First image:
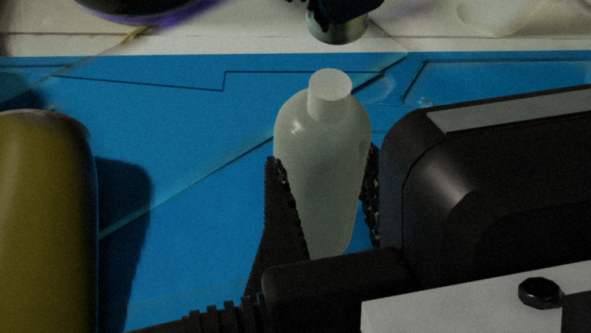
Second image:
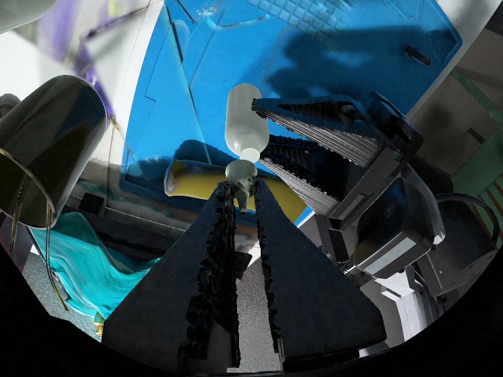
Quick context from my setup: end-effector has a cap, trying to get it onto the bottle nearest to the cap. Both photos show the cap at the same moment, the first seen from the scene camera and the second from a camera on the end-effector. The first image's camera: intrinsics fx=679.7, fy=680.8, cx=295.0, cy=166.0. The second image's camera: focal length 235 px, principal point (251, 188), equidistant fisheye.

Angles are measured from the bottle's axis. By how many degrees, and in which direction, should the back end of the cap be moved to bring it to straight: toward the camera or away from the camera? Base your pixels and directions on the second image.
4°, toward the camera
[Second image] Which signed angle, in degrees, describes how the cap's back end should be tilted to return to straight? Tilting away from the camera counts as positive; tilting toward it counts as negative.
-4°
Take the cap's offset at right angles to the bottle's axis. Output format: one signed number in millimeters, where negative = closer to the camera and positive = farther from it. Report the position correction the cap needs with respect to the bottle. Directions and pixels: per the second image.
4
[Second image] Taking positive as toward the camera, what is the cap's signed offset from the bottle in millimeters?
+4 mm
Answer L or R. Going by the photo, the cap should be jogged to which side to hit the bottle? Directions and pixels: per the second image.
R
